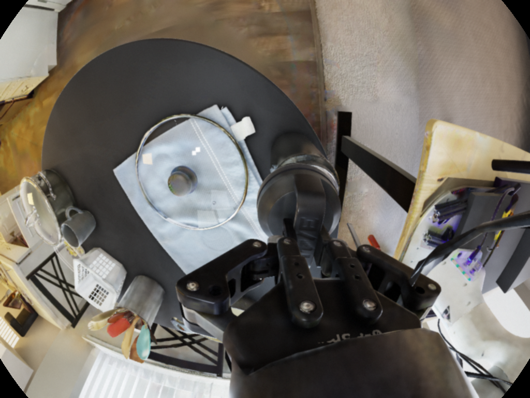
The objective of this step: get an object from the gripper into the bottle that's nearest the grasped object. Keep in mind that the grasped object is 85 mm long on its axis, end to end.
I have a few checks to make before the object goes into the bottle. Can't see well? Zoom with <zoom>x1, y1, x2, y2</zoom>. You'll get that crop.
<zoom>210, 110, 380, 280</zoom>
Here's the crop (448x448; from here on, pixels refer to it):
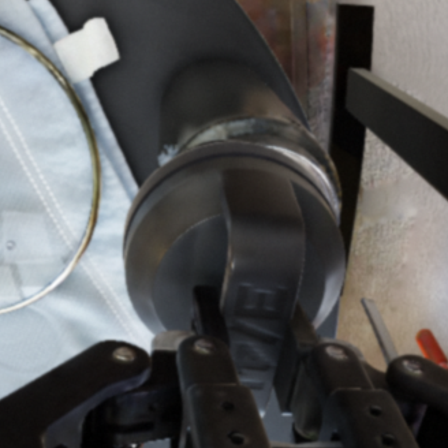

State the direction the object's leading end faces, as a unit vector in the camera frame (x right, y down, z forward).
[0.05, -0.45, 0.89]

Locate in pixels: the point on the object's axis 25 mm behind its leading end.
(231, 248)

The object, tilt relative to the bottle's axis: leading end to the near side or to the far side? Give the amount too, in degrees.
Near side, 0.7°

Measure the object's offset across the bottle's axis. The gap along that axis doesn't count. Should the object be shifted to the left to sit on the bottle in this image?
No

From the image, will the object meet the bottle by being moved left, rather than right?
No

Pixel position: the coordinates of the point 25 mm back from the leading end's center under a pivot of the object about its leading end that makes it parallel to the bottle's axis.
(231, 247)

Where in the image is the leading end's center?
(225, 218)

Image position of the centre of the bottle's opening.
(256, 226)

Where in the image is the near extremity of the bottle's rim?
(236, 149)

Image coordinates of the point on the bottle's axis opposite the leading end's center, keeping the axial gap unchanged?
(258, 233)

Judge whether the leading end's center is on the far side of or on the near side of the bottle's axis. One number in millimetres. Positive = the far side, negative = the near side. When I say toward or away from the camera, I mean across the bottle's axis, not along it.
-10.6

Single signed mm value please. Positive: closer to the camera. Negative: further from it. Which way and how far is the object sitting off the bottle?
10.6

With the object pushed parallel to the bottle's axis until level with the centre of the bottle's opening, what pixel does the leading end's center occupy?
(224, 211)

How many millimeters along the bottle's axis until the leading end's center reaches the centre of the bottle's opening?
7.4 mm
